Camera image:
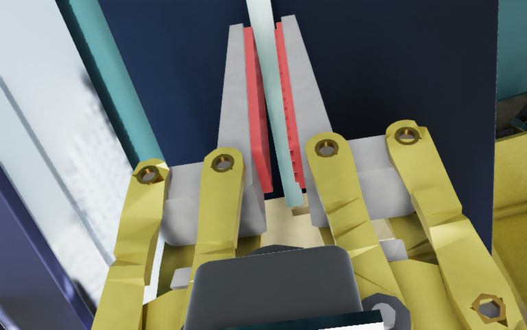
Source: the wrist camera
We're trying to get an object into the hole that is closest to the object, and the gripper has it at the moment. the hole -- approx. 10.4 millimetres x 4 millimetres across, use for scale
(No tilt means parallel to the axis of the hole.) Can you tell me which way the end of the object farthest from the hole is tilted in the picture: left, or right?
Right

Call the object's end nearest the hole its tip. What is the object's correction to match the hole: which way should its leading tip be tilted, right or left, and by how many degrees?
Right, 6 degrees

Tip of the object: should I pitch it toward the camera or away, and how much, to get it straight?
Away, 11°

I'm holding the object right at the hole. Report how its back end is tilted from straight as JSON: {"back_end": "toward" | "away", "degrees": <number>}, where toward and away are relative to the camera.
{"back_end": "away", "degrees": 11}

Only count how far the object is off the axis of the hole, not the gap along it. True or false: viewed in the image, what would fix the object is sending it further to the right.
True

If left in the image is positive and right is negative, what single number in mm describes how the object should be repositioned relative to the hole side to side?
-2 mm

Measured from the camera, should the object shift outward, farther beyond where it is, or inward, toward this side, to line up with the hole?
Outward

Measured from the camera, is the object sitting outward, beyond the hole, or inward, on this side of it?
Inward

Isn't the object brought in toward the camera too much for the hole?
Yes
